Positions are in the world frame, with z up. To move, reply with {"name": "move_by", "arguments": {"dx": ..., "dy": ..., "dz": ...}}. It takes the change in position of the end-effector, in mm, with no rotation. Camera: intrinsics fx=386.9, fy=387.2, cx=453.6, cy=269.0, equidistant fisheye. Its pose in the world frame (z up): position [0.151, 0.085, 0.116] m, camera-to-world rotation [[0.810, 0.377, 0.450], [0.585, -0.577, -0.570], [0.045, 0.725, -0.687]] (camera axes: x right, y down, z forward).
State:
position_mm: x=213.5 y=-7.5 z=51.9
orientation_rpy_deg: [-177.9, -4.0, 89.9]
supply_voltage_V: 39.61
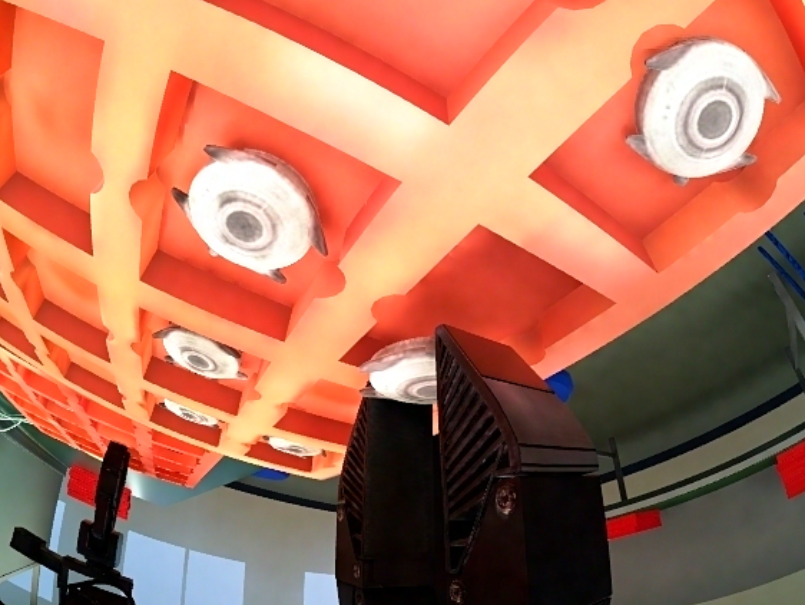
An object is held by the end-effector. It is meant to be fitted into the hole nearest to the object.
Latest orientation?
[-177.9, -4.0, 89.9]
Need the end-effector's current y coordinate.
-7.5
